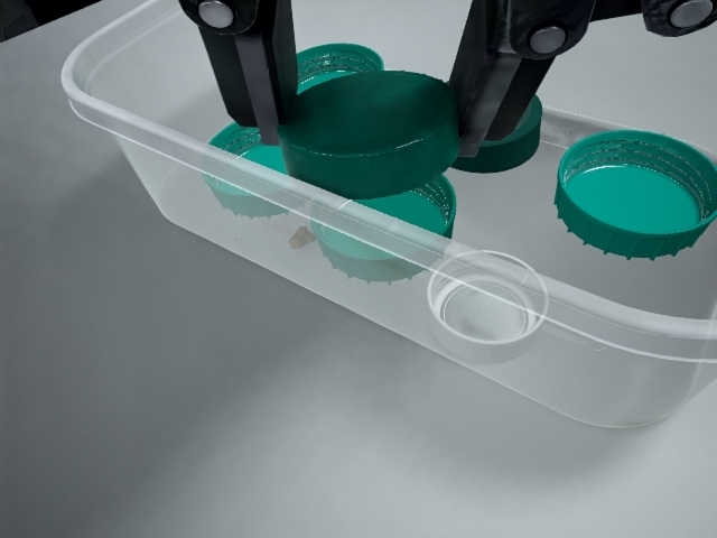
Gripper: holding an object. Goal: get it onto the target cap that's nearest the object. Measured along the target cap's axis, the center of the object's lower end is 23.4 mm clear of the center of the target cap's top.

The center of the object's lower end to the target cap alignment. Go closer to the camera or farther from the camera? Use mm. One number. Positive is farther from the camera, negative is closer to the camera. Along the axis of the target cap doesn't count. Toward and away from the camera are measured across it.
5.7

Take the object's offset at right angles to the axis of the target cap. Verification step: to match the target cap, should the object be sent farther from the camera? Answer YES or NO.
YES

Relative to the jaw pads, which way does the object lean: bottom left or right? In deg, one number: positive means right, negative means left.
11

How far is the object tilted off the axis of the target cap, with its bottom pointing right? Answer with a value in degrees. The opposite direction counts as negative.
0

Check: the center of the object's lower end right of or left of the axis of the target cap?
Left

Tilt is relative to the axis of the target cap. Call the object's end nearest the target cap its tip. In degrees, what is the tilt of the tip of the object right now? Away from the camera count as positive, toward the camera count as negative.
-8°

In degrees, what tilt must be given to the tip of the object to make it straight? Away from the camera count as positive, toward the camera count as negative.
+8°
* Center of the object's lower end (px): [371, 148]
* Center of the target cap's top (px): [381, 203]
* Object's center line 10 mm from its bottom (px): [366, 108]
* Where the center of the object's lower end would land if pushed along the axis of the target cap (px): [379, 218]
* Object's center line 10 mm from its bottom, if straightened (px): [366, 111]
